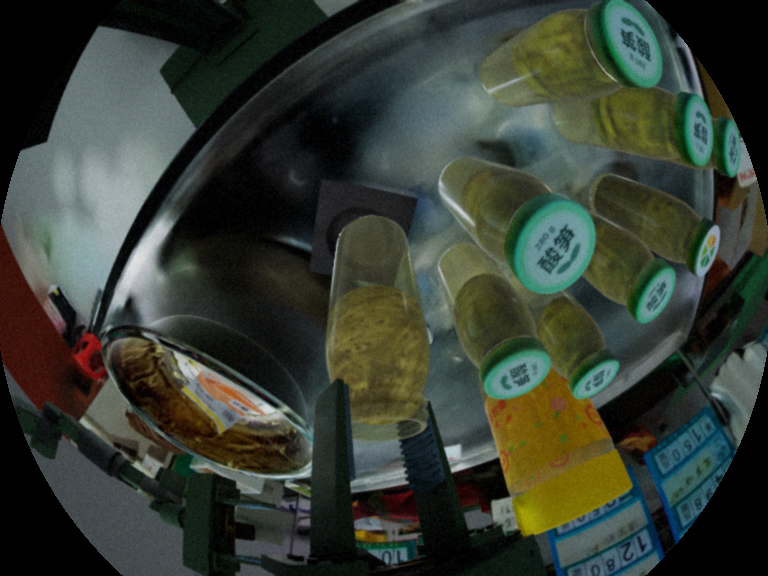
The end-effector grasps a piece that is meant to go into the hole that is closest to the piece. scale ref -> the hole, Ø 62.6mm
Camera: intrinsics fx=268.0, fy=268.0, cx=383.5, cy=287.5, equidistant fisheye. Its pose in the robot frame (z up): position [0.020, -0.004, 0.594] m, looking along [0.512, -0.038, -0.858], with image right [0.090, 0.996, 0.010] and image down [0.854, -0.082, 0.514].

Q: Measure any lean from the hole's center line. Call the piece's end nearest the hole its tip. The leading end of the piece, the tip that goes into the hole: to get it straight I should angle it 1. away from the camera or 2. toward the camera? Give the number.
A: 1
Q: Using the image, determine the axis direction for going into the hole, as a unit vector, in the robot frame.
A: [0.00, 0.00, -1.00]
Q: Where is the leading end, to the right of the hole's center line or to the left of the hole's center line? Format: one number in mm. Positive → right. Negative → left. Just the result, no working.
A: 12.2
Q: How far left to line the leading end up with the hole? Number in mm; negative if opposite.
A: 12.2
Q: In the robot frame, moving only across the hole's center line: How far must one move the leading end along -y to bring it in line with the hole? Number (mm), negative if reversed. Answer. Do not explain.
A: 12.4
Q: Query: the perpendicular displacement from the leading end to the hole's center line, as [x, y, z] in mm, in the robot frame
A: [-0.6, -12.4, 0.0]
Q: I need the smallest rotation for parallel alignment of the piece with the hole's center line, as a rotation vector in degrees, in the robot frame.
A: [2, -13, 0]
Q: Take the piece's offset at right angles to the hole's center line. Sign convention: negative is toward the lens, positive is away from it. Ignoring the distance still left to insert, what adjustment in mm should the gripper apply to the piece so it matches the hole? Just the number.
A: 2.5
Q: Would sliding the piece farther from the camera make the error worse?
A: No
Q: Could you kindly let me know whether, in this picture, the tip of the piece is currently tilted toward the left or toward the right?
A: The tip is tilted toward the left.
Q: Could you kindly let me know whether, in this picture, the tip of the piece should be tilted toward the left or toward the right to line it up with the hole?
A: The tip should be tilted toward the right.
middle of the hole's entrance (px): (359, 239)
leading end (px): (372, 243)
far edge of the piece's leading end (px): (367, 268)
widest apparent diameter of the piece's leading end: 65 px
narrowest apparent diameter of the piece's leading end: 54 px
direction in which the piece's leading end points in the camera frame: [-0.06, -0.68, 0.73]
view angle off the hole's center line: 21.0°
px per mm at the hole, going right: 1.1
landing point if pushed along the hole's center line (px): (372, 238)
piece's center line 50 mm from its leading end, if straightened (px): (370, 268)
